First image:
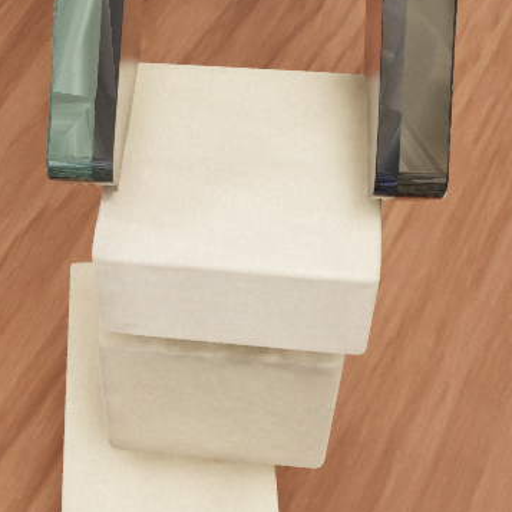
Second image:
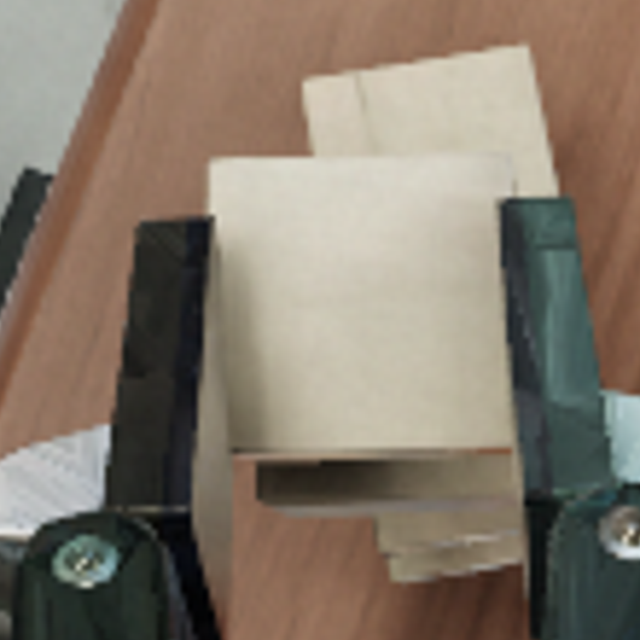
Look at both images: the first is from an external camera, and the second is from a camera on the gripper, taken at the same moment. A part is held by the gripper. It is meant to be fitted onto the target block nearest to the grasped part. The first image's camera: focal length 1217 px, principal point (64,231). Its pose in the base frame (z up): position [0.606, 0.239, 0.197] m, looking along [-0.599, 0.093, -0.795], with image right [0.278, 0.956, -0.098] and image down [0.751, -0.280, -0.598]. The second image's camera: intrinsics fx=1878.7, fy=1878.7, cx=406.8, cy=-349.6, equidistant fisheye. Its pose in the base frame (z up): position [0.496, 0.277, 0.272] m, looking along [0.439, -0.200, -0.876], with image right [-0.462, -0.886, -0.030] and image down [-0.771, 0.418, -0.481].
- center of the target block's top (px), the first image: (226,247)
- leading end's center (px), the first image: (240,242)
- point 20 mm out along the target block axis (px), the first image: (228,142)
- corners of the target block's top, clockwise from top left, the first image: (124,147), (350,159), (345,364), (92,343)
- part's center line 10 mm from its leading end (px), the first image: (242,188)
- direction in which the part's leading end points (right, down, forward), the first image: [0.09, 0.61, 0.79]
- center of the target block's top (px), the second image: (391,358)
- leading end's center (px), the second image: (370,319)
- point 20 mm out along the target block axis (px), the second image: (384,332)
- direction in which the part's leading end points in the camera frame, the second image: [0.03, 0.47, 0.88]
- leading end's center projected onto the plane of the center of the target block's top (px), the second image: (373,328)
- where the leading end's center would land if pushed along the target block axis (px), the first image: (239,271)
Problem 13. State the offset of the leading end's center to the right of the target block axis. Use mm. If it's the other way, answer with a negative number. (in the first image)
1.6
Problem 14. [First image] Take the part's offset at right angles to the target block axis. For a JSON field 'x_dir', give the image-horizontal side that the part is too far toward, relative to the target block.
right
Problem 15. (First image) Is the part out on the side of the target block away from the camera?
No
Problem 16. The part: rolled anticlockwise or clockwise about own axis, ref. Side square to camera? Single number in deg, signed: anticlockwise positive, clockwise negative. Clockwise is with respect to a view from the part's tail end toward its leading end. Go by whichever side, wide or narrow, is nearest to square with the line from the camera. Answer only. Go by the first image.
-3
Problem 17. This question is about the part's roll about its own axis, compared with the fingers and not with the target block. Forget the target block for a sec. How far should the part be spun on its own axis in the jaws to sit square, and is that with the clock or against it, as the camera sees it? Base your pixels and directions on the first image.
2 degrees against the clock
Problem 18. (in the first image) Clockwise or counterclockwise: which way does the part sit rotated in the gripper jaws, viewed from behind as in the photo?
Clockwise
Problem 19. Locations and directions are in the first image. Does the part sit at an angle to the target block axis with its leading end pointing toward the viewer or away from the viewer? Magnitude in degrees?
1° toward
